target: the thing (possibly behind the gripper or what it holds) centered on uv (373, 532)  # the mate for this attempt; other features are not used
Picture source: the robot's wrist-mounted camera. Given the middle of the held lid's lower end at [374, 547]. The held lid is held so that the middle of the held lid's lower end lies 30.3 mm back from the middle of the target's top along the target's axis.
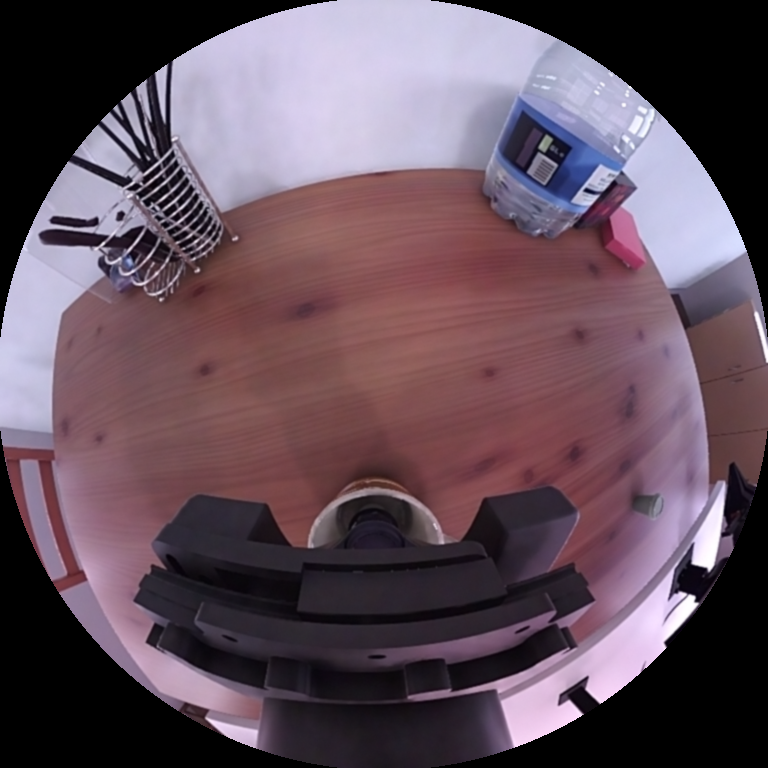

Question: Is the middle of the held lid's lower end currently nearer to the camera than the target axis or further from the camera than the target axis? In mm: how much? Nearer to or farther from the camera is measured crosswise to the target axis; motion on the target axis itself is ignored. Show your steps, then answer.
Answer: Leading end at [374, 547], target at [373, 532]
Gap along the axis ≈ 30.3 mm
Pushed straight on, it lands at [373, 529]
Its miss has a component of 3.3 px nearer to the camera
Scale that way ≈ 1.28 px/mm
Offset = 3.3 / 1.28 = 2.6 mm
Answer: nearer, 2.6 mm
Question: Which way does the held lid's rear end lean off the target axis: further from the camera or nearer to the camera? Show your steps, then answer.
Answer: Leading end at [374, 547]
10 mm back along its center line: [375, 555]
If it were straight, that would be at [375, 554]
The difference has a component of 1.4 px further from the camera
At about 1.53 px/mm, that's 1.4 / 1.53 = 0.9 mm
Its rear end leans asin(0.9 / 10) = 5° that way, so its leading end points nearer to the camera
Answer: further
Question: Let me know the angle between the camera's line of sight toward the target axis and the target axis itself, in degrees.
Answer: 22°
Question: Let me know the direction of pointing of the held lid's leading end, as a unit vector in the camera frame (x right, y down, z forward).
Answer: [-0.06, 0.09, 0.99]
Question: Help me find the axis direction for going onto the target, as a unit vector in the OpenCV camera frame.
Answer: [-0.05, 0.18, 0.98]
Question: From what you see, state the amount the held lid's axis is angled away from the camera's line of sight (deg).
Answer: 30°
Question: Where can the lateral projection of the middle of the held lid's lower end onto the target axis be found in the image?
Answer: [374, 550]
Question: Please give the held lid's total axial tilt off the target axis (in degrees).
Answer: 5°
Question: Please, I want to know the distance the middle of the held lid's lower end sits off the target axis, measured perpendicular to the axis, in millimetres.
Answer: 2.6 mm
